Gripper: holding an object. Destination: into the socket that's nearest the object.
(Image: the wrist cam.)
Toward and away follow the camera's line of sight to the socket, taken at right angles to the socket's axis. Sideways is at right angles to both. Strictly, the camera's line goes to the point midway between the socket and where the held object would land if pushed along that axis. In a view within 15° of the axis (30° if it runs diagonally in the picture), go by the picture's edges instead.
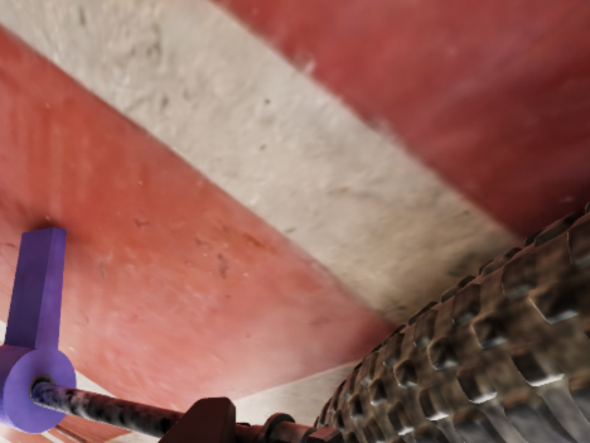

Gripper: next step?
Move the object 1.5 mm up in the image and 1.6 mm farther from the camera. Then push it straight in.

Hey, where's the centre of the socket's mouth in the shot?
(42, 389)

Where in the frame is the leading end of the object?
(39, 393)

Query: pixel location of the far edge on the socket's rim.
(52, 392)

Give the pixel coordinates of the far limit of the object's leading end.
(49, 395)

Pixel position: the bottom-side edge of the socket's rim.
(38, 402)

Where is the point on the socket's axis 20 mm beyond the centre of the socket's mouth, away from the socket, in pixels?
(71, 396)
